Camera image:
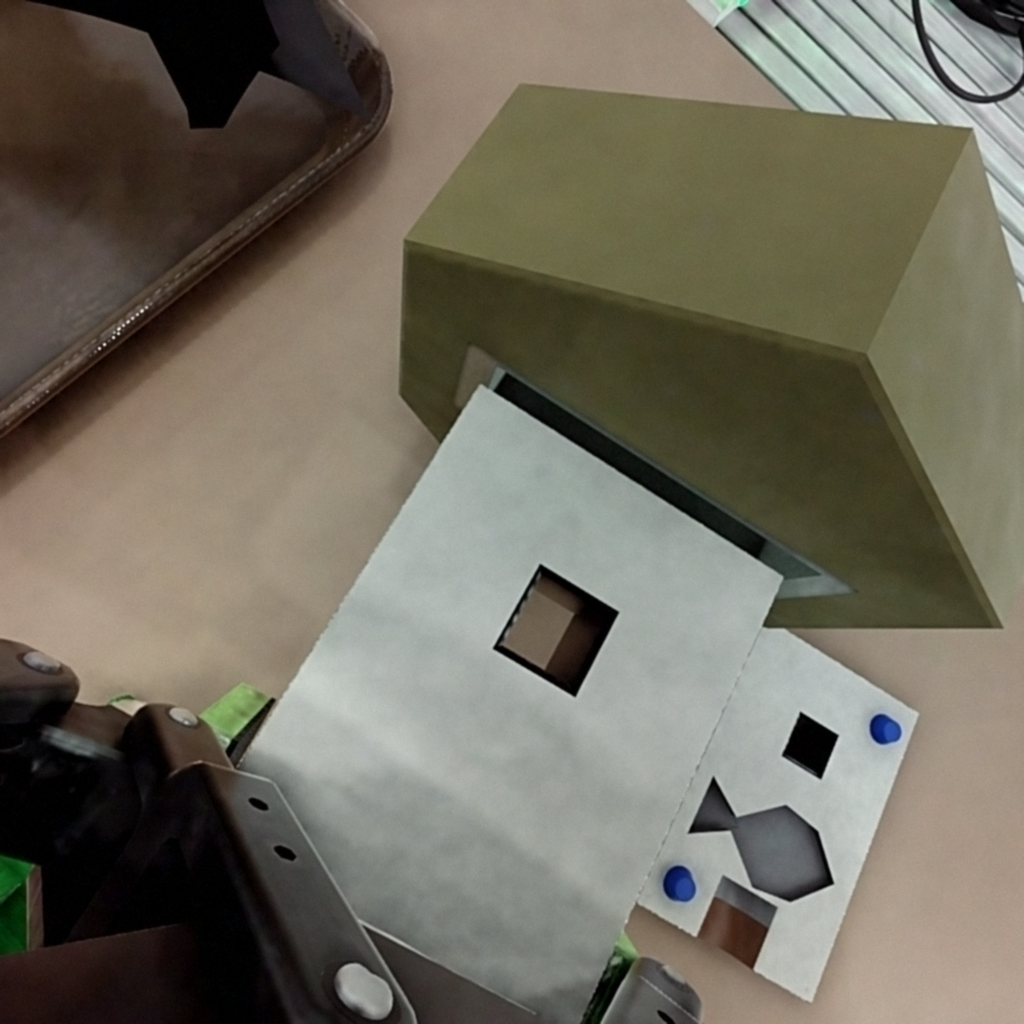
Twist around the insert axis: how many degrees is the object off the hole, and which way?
2°, clockwise
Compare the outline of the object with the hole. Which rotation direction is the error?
Clockwise
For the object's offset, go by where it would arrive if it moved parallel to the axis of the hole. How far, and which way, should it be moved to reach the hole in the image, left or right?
3.1 mm right
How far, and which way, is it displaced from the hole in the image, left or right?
3.1 mm left
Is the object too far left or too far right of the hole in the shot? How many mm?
Left, 3.1 mm
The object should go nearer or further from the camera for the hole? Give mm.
Further, 3.9 mm.
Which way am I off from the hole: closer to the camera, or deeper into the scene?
Closer to the camera.
